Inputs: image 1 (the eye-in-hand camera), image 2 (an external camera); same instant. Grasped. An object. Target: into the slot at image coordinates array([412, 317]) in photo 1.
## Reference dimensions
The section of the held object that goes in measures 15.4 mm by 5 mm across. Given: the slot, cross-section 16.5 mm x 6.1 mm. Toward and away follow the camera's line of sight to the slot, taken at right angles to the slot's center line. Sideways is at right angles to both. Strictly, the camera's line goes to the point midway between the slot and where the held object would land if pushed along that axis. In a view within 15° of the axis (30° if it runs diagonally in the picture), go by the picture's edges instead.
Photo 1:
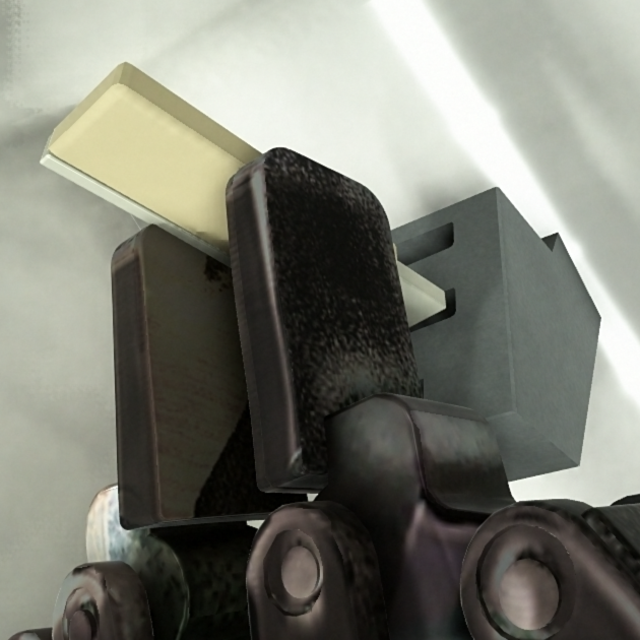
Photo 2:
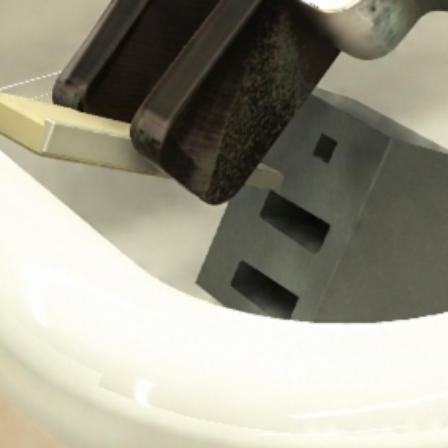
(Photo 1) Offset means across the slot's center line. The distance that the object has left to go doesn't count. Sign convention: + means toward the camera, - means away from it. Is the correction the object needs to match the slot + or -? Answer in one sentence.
The correction is -.
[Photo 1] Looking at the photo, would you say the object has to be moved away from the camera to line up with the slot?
Yes
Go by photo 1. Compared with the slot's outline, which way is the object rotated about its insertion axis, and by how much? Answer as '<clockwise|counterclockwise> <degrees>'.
counterclockwise 3
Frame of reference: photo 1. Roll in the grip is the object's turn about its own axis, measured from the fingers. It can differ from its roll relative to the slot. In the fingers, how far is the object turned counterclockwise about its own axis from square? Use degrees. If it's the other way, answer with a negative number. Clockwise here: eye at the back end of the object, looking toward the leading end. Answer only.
3
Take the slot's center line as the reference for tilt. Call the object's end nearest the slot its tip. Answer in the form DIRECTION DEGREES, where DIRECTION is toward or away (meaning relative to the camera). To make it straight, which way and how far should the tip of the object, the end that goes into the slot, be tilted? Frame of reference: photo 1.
away 4
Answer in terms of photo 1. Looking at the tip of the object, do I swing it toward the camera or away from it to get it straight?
Away
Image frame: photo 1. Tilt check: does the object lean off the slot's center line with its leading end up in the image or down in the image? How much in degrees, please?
7° up
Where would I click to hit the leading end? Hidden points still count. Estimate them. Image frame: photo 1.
(415, 316)
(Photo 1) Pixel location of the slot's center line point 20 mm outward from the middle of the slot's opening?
(339, 254)
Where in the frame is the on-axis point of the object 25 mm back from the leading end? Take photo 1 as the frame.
(291, 240)
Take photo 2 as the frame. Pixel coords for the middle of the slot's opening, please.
(293, 220)
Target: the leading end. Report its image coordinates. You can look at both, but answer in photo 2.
(256, 170)
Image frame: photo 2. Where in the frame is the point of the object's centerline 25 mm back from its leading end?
(162, 151)
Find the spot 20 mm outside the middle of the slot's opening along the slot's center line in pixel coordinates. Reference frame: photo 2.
(212, 206)
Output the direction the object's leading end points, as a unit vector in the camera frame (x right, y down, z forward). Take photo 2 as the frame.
[0.52, 0.07, 0.85]
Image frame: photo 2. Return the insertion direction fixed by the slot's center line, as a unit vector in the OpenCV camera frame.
[0.63, 0.10, 0.77]
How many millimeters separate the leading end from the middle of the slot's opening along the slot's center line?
7.8 mm
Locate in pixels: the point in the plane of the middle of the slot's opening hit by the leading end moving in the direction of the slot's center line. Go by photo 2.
(286, 176)
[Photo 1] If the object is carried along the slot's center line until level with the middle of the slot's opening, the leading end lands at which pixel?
(442, 339)
